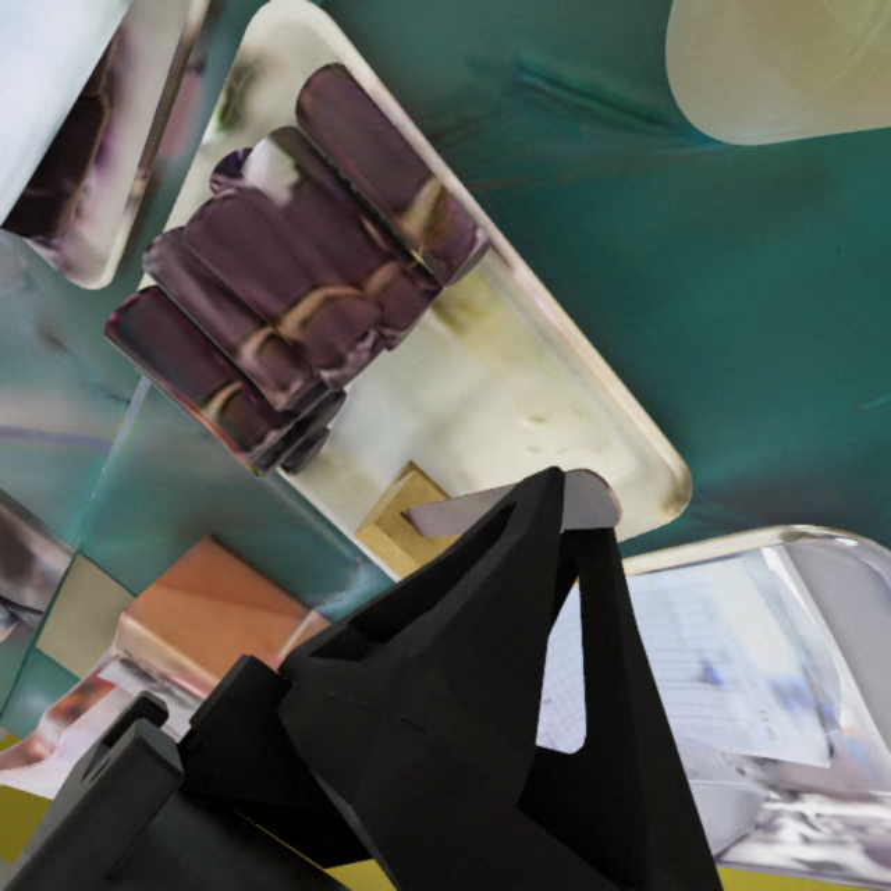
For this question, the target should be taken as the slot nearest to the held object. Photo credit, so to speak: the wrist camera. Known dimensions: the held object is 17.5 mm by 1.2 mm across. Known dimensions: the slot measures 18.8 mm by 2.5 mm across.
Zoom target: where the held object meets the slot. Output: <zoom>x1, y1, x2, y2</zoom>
<zoom>350, 430, 490, 570</zoom>
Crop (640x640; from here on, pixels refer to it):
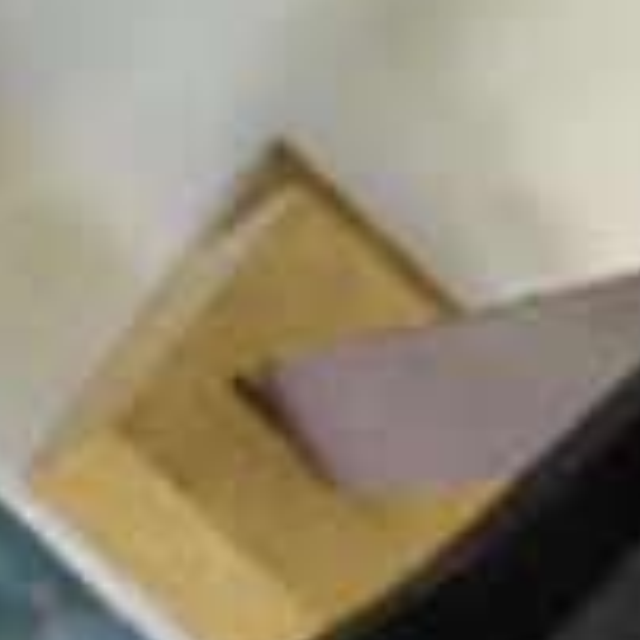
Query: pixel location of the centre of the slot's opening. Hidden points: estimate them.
(288, 431)
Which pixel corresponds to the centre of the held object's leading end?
(283, 427)
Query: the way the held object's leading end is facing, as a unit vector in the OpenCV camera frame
[-0.40, 0.20, 0.89]
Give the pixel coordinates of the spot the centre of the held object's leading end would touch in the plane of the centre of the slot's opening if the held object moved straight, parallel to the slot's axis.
(253, 442)
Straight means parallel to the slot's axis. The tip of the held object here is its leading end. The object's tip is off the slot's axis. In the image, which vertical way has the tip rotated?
Up
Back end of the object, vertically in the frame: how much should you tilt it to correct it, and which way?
6°, up
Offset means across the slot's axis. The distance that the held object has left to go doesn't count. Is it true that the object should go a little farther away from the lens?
Yes
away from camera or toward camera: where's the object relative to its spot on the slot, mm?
toward camera, 5.1 mm
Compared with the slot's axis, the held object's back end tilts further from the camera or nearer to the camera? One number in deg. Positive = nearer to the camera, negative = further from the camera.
10
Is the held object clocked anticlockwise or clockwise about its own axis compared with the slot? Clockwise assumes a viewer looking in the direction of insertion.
clockwise
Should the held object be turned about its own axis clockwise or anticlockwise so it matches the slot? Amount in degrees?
17° anticlockwise
